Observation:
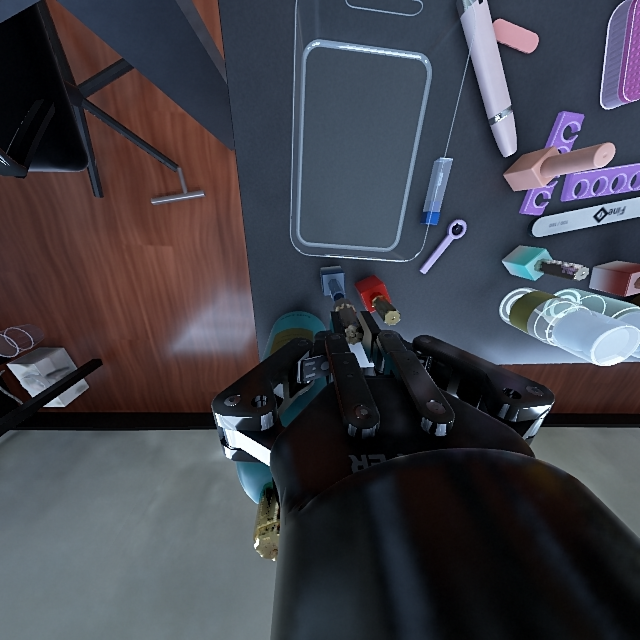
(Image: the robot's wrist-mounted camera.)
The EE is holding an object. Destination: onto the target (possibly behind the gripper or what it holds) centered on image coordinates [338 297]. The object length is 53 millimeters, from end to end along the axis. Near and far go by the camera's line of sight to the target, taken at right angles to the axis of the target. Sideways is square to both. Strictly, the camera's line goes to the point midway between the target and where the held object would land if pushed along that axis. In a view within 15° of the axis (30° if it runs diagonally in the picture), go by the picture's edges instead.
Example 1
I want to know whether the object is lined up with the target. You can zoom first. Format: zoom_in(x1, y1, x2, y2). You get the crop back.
zoom_in(290, 260, 390, 360)
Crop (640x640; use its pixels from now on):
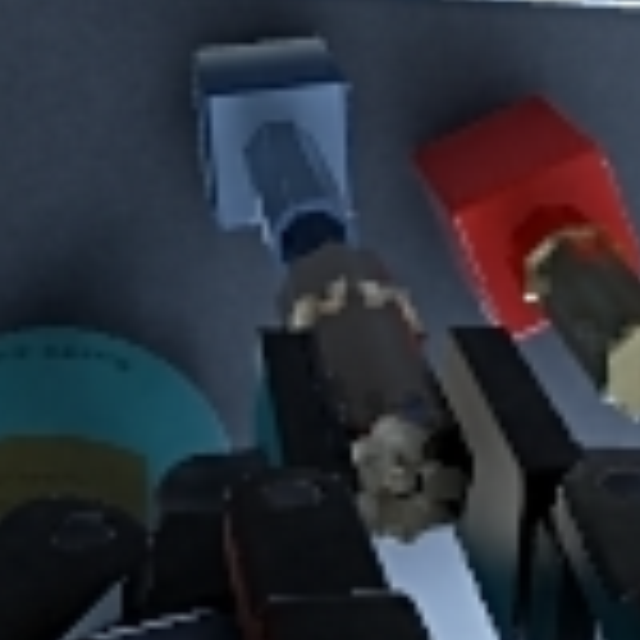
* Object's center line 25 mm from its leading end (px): [363, 372]
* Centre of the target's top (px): [313, 242]
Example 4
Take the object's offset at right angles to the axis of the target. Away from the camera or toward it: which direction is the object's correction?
Toward the camera.
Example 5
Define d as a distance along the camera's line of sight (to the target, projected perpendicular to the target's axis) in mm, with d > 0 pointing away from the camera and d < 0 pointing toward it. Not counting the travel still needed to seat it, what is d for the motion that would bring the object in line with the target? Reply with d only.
-3.4
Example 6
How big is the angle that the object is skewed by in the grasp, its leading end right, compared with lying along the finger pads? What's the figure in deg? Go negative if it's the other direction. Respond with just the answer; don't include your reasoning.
0
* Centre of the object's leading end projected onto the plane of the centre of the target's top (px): [322, 262]
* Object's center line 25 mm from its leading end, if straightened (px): [363, 367]
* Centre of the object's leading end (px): [336, 297]
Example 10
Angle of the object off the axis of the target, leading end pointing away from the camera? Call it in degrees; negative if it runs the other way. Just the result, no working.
-2
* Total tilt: 2°
